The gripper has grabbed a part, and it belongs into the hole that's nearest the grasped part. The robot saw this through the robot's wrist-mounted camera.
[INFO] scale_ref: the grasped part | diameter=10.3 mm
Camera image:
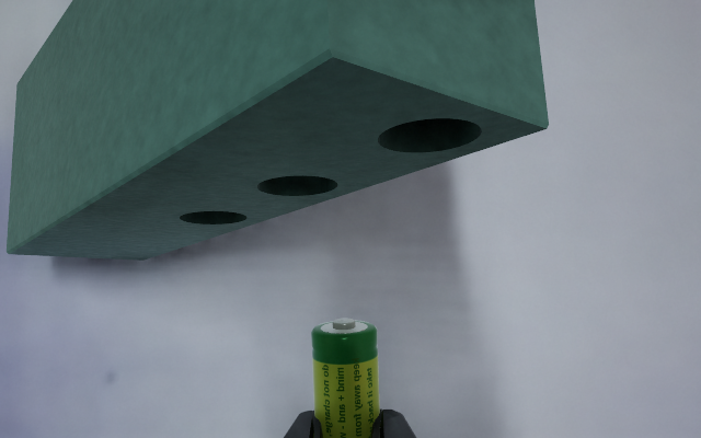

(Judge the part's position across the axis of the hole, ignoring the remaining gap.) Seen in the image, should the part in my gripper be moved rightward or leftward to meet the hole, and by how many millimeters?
Leftward, 7 mm

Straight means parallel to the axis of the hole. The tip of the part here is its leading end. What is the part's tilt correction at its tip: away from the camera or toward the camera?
The tip needs 15° away from the camera.

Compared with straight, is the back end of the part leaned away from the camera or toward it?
Away from the camera
